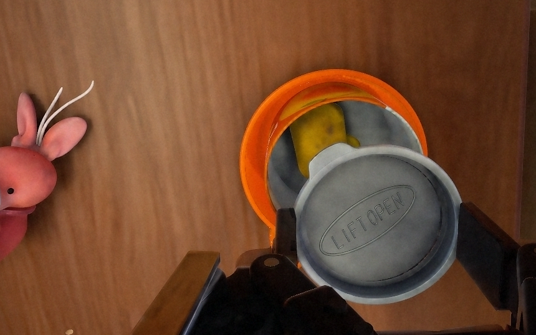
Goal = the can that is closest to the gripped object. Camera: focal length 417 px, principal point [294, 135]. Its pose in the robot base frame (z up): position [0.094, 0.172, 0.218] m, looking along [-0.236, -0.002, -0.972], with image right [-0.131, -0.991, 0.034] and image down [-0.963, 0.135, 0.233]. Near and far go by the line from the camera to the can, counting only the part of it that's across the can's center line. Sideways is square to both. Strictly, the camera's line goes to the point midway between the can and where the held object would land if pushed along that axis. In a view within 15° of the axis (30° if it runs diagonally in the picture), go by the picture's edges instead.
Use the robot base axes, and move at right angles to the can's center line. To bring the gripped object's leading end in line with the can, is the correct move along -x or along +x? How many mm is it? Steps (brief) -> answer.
Move right ≈ -2.4 mm, along [0.32, -0.95, 0.00]
Move to the far side ≈ -20.8 mm, along [-0.95, -0.32, 0.00]
x: -2.4 × 0.32 + -20.8 × -0.95 = 19.0 mm
Answer: 19.0 mm +x
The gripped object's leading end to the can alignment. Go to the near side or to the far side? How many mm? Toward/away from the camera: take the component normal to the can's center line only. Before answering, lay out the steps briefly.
Leading end at [372, 219], can at [345, 176]
Gap along the axis ≈ 2.0 mm
Pushed straight in, it lands at [371, 217]
Its miss has a component of 48.0 px to the far side
Scale that way ≈ 2.31 px/mm
Offset = 48.0 / 2.31 = 20.8 mm
Answer: 20.8 mm to the near side
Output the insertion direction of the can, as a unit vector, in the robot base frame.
[0.00, 0.00, -1.00]
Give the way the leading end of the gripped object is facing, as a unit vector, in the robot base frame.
[-0.01, -0.02, -1.00]
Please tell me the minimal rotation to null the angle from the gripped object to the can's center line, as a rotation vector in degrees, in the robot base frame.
[1, 0, 0]
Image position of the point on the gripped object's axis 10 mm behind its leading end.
[378, 230]
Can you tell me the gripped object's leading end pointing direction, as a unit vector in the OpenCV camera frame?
[-0.02, -0.23, 0.97]
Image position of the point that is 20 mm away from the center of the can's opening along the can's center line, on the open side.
[353, 195]
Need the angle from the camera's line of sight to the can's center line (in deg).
21
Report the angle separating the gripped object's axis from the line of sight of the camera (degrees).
27
